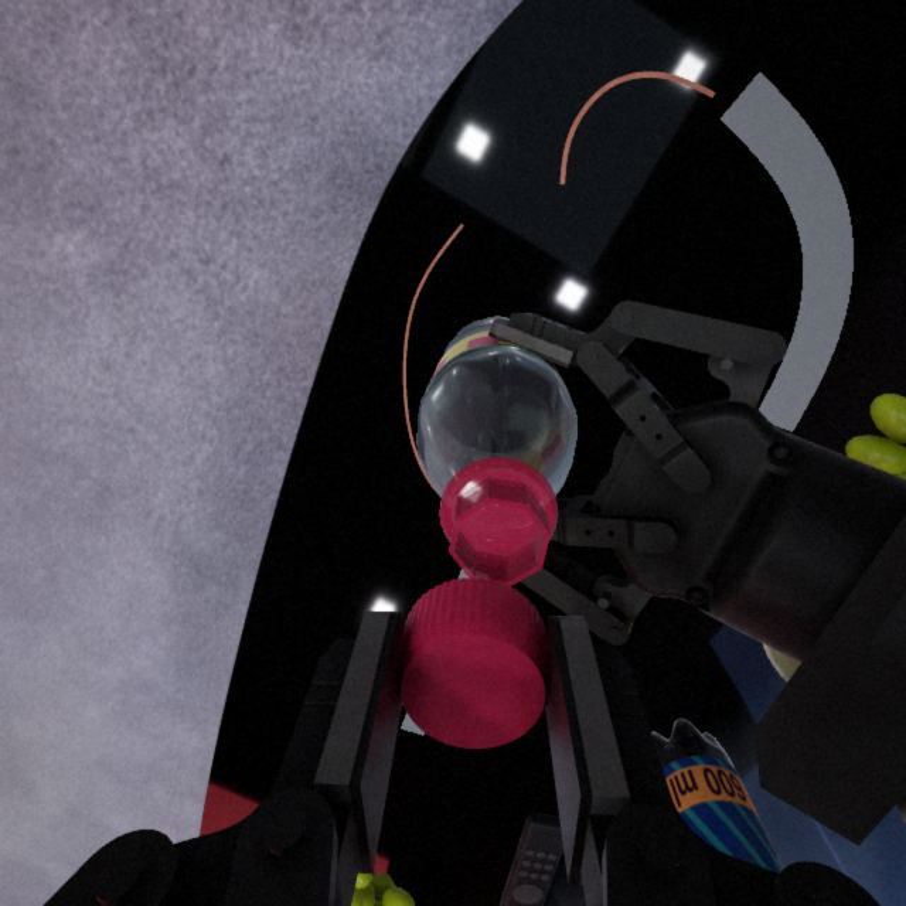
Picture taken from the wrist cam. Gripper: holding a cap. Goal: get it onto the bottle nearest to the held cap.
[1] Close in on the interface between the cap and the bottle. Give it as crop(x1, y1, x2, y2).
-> crop(330, 470, 620, 760)
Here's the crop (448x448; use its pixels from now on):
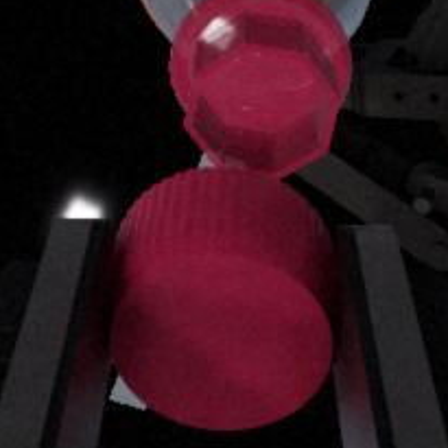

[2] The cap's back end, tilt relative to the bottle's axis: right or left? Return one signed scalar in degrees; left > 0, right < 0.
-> 0

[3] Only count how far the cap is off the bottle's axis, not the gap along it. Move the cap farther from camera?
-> No
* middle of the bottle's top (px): [261, 113]
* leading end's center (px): [223, 259]
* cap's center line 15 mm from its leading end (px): [220, 340]
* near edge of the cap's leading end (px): [222, 165]
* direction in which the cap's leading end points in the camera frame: [0.06, -0.34, 0.94]
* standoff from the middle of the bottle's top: 21.0 mm
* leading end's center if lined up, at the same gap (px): [265, 191]
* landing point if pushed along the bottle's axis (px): [226, 174]
